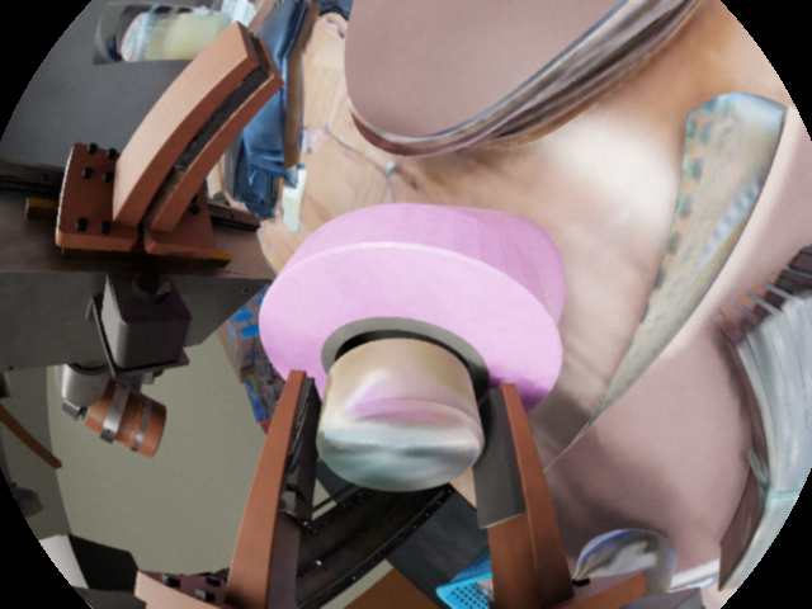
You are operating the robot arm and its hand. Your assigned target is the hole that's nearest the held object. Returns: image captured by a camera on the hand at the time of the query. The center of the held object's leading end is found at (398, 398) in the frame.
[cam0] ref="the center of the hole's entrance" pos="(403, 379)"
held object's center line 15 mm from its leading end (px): (399, 437)
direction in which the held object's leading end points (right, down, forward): [-0.03, -0.52, 0.85]
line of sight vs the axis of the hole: 57°
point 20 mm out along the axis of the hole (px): (393, 432)
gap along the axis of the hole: 0.0095 m
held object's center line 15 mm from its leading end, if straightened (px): (390, 441)
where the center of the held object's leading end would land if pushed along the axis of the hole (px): (403, 374)
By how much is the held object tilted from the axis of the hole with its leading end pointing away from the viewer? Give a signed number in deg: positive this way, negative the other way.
12
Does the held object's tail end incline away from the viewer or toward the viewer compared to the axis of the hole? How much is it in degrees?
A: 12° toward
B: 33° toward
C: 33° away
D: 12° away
A
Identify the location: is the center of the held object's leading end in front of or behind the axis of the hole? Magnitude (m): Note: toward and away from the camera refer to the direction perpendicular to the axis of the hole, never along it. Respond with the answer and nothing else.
0.0035 m in front
